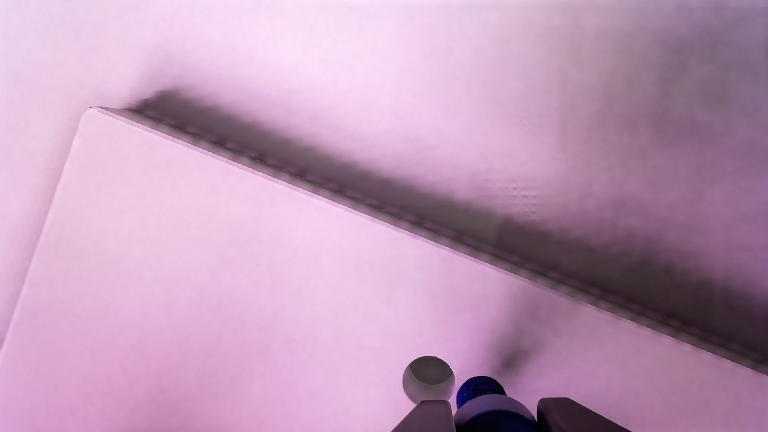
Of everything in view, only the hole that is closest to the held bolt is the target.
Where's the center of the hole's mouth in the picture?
x=429, y=381
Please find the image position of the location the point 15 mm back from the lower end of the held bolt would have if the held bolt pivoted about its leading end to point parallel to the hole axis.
x=483, y=430
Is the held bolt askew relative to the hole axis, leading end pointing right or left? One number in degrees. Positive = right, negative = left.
-3
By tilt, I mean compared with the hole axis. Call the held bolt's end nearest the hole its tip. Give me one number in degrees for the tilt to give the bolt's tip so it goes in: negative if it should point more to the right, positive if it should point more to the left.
-3°
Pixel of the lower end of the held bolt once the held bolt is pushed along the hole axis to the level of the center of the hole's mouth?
x=480, y=388
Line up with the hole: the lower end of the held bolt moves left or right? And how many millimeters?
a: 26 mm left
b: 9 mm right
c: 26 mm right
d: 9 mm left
d
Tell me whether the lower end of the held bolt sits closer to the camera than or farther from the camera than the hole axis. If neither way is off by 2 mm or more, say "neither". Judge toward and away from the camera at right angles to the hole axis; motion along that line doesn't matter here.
neither
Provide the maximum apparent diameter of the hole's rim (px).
52 px
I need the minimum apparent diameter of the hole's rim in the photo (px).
50 px
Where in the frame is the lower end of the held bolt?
x=481, y=399
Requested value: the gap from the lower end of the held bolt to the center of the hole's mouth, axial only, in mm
7 mm
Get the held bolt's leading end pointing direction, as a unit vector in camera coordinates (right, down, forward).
[0.05, -0.03, 1.00]
